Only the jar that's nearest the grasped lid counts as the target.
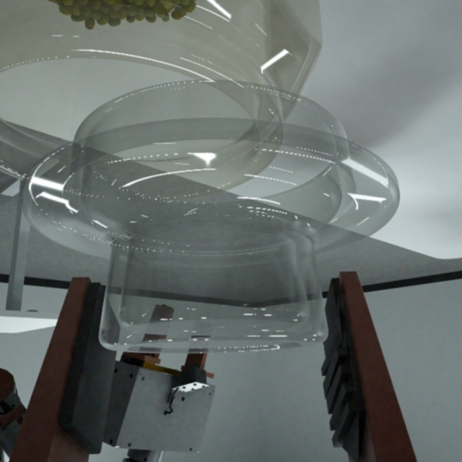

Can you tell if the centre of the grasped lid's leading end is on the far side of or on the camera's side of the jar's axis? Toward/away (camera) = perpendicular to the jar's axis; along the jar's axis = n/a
camera's side
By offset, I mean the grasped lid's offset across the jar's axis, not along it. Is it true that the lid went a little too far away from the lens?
No
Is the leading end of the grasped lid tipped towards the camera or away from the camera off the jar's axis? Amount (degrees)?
away, 1°
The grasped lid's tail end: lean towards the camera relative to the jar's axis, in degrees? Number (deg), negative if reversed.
1
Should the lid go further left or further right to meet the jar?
left
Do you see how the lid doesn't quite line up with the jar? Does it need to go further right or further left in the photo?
It needs to go further left.
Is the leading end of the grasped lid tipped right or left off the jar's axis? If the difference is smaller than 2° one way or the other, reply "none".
none
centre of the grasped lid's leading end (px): [212, 157]
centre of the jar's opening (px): [122, 148]
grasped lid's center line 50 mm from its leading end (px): [214, 330]
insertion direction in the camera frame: [-0.02, -0.96, 0.28]
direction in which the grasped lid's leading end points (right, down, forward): [-0.02, -0.95, 0.30]
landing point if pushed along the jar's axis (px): [212, 143]
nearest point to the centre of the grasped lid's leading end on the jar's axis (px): [121, 163]
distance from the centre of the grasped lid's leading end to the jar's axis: 27 mm
